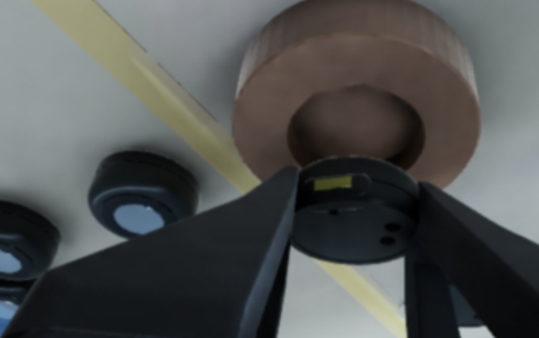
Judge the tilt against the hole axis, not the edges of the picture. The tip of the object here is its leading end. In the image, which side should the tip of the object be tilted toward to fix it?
Left

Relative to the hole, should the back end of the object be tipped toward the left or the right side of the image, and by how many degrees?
Toward the right side, 2 degrees

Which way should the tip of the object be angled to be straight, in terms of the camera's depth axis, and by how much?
Away from the camera, 9°

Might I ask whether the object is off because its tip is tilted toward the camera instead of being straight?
Yes

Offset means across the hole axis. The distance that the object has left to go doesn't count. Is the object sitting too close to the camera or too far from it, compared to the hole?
Too far

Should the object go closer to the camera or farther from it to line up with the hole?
Closer
